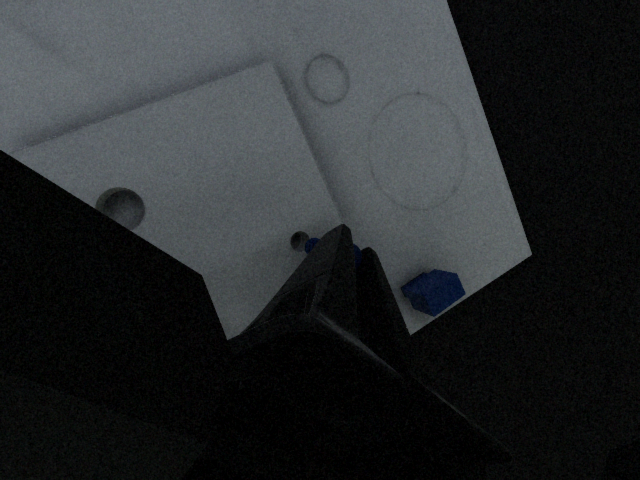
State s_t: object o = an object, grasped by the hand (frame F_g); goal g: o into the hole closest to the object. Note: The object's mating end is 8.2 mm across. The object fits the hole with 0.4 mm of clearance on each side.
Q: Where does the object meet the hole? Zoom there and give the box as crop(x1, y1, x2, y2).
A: crop(260, 210, 360, 310)
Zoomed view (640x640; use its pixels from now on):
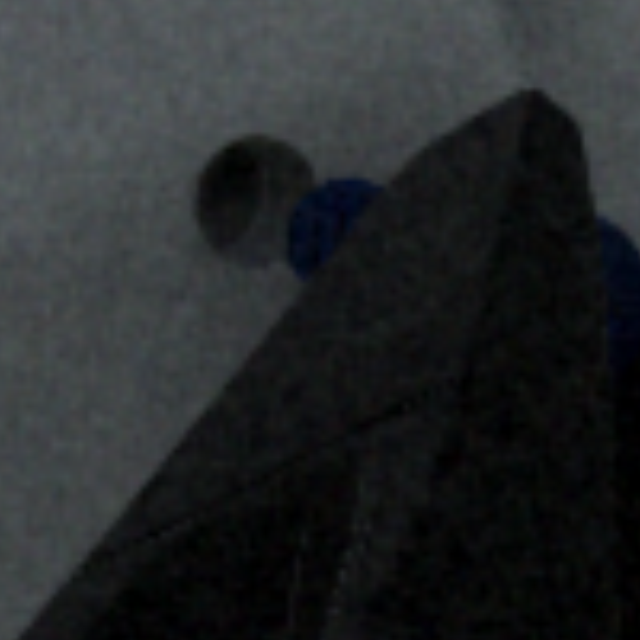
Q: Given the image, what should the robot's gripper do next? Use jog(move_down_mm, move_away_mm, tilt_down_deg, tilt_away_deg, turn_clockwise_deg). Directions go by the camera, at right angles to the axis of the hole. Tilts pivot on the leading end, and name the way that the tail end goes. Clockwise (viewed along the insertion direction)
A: jog(-1.1, -4.6, -4, -13, 0)
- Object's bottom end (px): (336, 233)
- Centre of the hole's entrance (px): (258, 201)
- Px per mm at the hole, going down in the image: 14.3
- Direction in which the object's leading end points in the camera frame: [-0.51, -0.16, 0.84]
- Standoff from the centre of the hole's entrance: 5 mm
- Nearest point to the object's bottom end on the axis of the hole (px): (277, 205)
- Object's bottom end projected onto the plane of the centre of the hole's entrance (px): (316, 229)
